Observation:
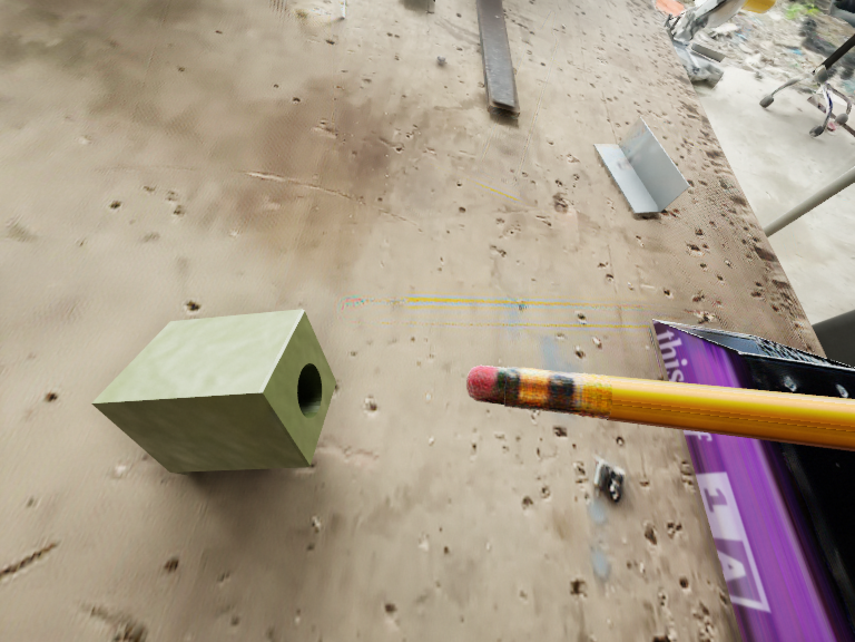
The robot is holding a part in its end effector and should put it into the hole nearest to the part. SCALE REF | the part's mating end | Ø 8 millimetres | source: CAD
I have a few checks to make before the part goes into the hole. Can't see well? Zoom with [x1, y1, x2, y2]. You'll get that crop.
[180, 200, 590, 610]
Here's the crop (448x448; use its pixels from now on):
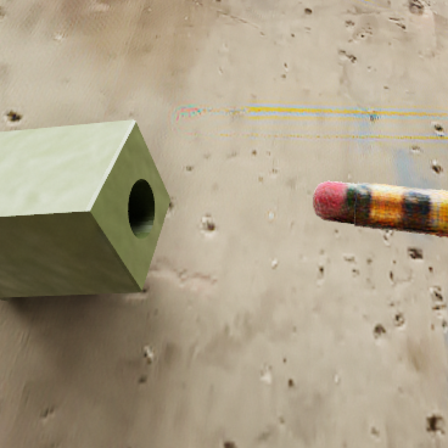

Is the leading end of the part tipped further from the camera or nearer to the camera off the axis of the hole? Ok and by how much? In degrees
further, 7.0 degrees
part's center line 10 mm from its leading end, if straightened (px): [367, 195]

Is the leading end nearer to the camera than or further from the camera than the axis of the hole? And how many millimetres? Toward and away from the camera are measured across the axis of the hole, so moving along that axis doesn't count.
nearer, 0.4 mm
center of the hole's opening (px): [142, 208]
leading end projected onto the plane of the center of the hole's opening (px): [141, 210]
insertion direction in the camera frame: [-0.99, 0.08, 0.12]
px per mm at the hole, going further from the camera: 2.3
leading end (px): [313, 199]

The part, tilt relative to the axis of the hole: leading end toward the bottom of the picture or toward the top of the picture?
up

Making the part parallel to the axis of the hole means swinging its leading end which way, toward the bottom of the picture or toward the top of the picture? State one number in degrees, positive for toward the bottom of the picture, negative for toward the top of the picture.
9.8
